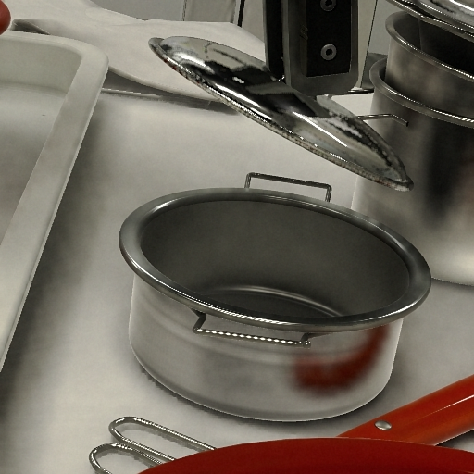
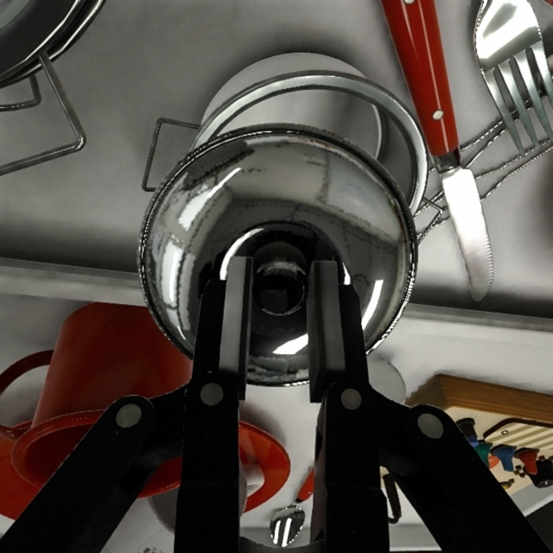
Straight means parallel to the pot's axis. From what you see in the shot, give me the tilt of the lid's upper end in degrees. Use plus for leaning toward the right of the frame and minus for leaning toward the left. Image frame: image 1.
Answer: 20°
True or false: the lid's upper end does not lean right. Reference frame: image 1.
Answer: false
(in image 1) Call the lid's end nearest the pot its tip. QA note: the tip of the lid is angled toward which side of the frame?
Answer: Left
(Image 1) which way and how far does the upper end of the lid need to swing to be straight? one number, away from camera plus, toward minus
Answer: -12°
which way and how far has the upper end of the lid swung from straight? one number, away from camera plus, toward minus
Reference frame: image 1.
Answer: +12°
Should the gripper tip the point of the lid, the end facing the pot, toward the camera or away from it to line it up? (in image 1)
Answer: Away from it
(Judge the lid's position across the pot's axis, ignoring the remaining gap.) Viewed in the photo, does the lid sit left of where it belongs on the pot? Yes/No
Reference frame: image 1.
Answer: Yes
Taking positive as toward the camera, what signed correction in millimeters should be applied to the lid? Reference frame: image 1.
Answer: +14.1 mm
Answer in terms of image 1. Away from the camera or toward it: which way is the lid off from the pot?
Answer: away
